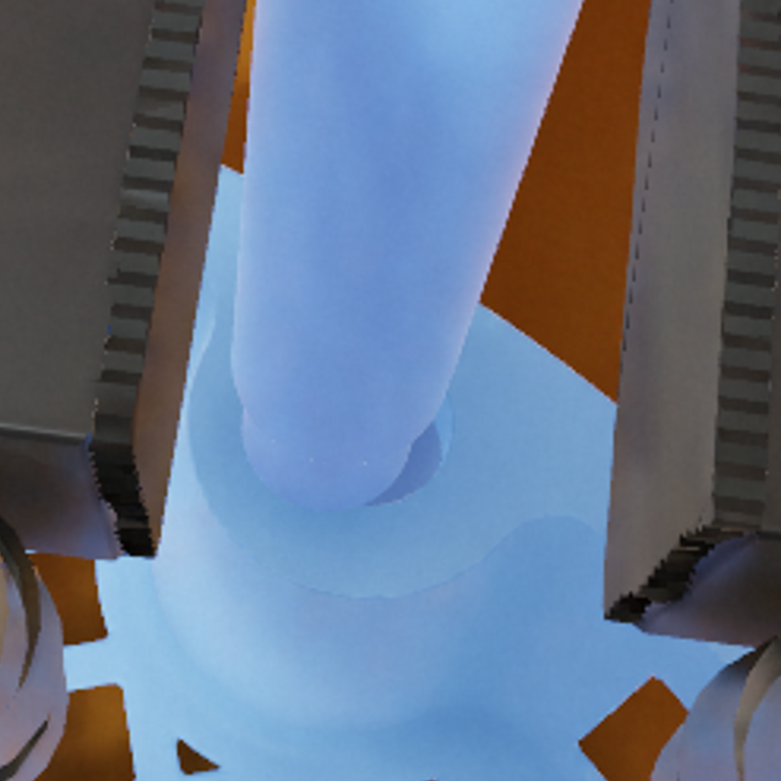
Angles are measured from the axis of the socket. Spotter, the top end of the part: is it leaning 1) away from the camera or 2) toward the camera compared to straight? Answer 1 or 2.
1
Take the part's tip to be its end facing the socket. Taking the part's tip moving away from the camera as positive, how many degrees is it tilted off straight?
-3°
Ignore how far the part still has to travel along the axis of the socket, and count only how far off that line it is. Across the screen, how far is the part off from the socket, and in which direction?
4.1 mm to the left
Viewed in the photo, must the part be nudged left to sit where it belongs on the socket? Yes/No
No
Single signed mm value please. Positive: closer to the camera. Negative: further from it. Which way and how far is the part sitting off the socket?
3.5
